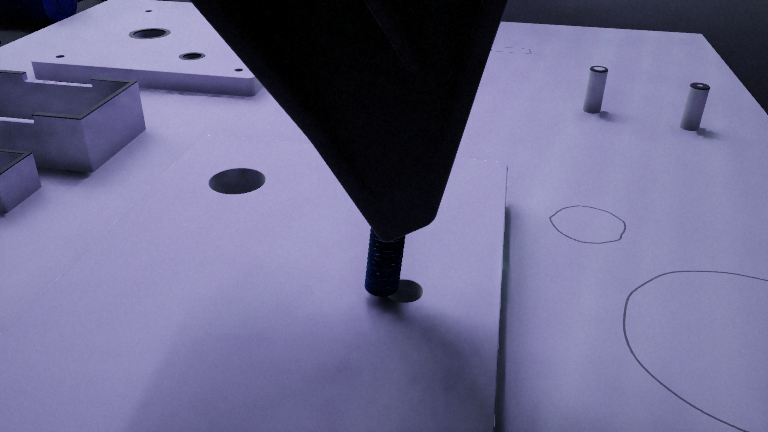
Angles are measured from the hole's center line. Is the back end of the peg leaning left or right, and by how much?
Right, 5°
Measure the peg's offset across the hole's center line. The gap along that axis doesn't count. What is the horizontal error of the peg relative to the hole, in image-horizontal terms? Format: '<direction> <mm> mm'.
left 5.4 mm
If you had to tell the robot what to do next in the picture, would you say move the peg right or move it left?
I'd say move it right.
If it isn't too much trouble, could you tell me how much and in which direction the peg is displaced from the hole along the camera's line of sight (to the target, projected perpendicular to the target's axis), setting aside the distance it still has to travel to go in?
2.2 mm toward the camera
